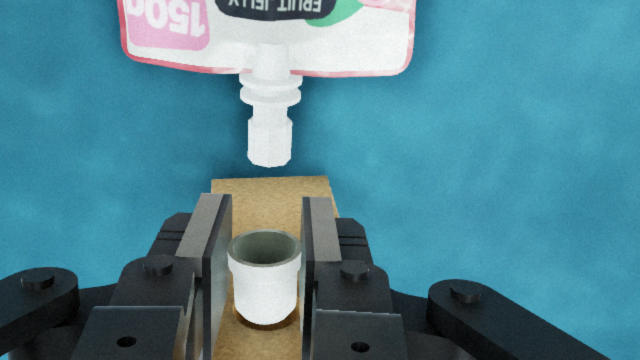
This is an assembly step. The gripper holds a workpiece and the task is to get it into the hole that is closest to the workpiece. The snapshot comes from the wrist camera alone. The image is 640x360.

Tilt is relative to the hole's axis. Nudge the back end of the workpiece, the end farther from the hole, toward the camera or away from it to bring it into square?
Toward the camera

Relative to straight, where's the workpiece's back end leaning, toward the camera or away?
It's leaning away from the camera.

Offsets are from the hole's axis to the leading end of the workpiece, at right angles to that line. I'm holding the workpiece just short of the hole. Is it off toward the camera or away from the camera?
It's off toward the camera.

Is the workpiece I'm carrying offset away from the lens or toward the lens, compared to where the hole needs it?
It's offset toward the lens.

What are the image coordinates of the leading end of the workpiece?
(265, 308)

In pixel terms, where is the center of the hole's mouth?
(267, 306)

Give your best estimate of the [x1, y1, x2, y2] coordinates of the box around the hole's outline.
[232, 284, 302, 331]

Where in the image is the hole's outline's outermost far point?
(267, 284)

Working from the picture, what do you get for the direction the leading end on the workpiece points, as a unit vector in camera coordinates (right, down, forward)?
[-0.03, 0.90, 0.42]

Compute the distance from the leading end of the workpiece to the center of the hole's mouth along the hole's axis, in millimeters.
1.4

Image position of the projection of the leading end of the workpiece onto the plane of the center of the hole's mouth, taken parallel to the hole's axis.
(265, 313)
